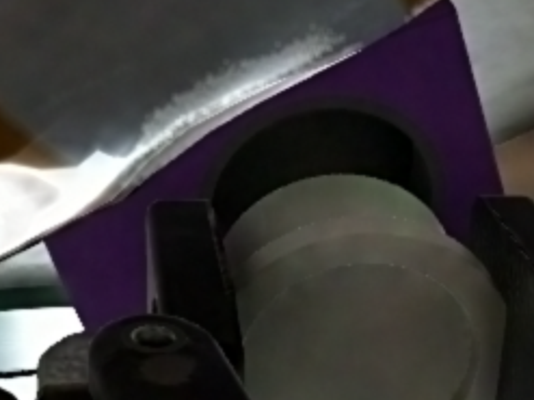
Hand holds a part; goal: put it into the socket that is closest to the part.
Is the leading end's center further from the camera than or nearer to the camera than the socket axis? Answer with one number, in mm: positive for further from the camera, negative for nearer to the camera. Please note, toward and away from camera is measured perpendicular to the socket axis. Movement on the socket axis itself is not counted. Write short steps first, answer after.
Leading end at (331, 277), socket at (321, 205)
Gap along the axis ≈ 22.4 mm
Pushed straight in, it lands at (298, 178)
Its miss has a component of 32.7 px nearer to the camera
Scale that way ≈ 6.21 px/mm
Offset = 32.7 / 6.21 = 5.3 mm
Answer: -5.3
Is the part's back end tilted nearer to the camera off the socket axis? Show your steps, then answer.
Leading end at (331, 277)
10 mm back along its center line: (346, 328)
If it were straight, that would be at (348, 330)
The difference has a component of 2.5 px nearer to the camera
At about 6.97 px/mm, that's 2.5 / 6.97 = 0.4 mm
Its back end leans asin(0.4 / 10) = 2° that way, so its leading end points further from the camera
Answer: yes
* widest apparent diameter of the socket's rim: 223 px
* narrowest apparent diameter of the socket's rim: 183 px
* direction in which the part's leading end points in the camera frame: [-0.03, -0.44, 0.90]
